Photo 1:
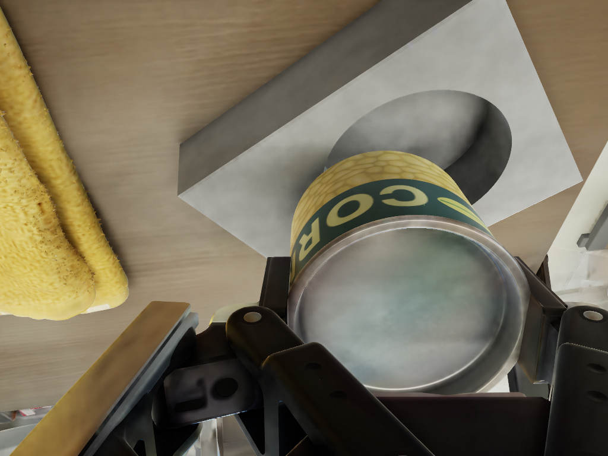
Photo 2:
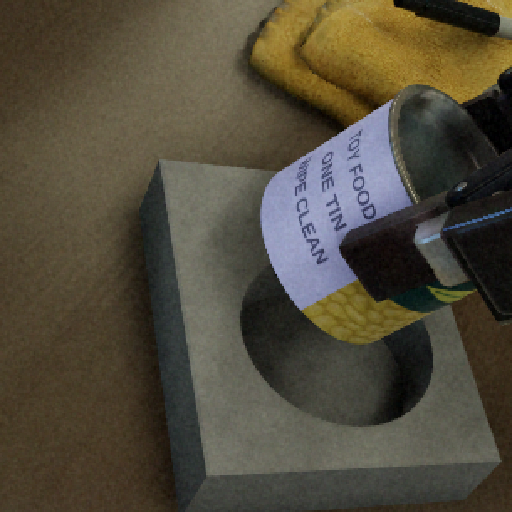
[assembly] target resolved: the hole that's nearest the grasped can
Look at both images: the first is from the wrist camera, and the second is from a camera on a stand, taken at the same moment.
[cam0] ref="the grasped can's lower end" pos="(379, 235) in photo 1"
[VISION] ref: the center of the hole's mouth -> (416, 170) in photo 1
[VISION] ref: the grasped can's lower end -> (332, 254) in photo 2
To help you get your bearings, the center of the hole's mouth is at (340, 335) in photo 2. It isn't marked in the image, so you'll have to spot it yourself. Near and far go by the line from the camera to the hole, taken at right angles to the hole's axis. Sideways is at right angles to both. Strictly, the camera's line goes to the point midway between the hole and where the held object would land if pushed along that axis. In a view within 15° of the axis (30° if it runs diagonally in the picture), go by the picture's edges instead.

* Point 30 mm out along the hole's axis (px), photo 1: (440, 234)
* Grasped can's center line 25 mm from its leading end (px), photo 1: (389, 271)
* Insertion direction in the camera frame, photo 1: [-0.12, -0.76, 0.64]
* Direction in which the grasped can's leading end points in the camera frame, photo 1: [0.00, -0.44, 0.90]
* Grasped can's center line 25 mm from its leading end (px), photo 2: (388, 222)
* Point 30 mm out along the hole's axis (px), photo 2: (376, 281)
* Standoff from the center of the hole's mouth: 15 mm
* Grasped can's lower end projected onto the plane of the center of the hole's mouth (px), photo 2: (315, 281)
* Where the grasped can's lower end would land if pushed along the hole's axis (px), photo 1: (371, 204)

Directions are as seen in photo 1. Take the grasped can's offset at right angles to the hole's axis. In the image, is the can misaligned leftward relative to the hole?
Yes

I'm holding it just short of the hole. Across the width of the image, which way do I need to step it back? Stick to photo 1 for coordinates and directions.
To the right.

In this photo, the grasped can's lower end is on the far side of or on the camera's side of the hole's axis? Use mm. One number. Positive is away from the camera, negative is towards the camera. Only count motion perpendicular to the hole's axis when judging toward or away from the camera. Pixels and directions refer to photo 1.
10

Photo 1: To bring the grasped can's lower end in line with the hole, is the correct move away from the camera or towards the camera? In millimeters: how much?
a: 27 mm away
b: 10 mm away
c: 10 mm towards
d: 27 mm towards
c

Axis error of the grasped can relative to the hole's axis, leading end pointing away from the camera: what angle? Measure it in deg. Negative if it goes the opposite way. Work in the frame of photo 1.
25

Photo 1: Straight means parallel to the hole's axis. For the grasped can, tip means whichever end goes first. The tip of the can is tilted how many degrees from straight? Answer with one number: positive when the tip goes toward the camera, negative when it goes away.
-25°
